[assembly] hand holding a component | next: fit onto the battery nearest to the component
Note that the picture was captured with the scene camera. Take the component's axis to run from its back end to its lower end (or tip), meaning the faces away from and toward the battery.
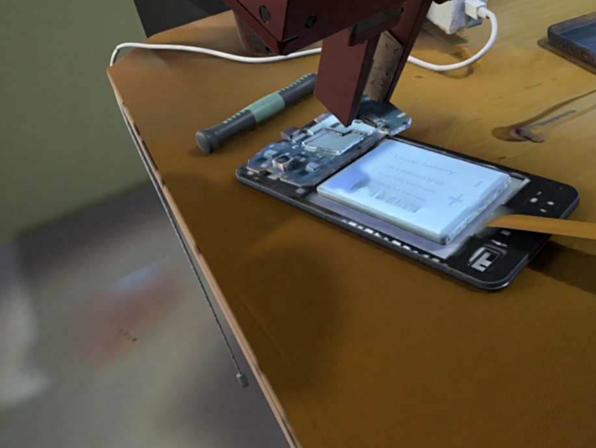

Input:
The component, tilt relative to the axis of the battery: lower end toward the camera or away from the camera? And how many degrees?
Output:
Away, 1°
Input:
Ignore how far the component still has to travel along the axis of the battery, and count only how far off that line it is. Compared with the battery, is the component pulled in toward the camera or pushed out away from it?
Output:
Pushed out
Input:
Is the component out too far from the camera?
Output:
Yes
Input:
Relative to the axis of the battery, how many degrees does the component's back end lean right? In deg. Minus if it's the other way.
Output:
1
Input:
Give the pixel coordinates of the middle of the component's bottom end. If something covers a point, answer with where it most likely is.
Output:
(369, 113)
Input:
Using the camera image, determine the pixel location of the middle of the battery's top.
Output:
(410, 181)
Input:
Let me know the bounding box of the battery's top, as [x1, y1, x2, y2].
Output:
[313, 136, 512, 239]
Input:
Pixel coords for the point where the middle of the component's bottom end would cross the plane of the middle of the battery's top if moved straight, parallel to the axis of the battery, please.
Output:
(377, 165)
